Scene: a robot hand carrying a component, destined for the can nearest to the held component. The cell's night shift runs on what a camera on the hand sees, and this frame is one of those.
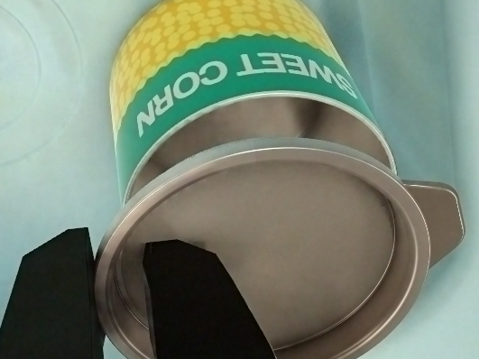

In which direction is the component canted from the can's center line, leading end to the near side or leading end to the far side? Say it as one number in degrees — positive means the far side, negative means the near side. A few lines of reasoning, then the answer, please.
Leading end at (253, 254)
10 mm back along its center line: (263, 290)
If it were straight, that would be at (263, 291)
The difference has a component of 0.4 px to the near side
At about 3.78 px/mm, that's 0.4 / 3.78 = 0.1 mm
Its back end leans asin(0.1 / 10) = 1° that way, so its leading end points to the far side
Answer: 1
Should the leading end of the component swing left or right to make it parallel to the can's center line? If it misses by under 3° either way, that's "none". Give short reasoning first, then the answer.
Leading end at (253, 254)
10 mm back along its center line: (263, 290)
If it were straight, that would be at (263, 291)
The difference has a component of 0.4 px left
At about 5.52 px/mm, that's 0.4 / 5.52 = 0.1 mm
Its back end leans asin(0.1 / 10) = 1° that way, so its leading end points right
Answer: none
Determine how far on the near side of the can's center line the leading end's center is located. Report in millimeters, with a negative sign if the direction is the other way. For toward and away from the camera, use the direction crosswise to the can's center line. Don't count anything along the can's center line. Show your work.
Leading end at (253, 254), can at (260, 211)
Gap along the axis ≈ 20.2 mm
Pushed straight in, it lands at (235, 189)
Its miss has a component of 27.7 px to the near side
Scale that way ≈ 3.55 px/mm
Offset = 27.7 / 3.55 = 7.8 mm
Answer: 7.8
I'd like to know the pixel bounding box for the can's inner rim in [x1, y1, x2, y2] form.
[128, 97, 392, 303]
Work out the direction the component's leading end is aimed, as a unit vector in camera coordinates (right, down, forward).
[-0.07, -0.63, 0.78]
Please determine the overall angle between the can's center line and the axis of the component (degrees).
1°
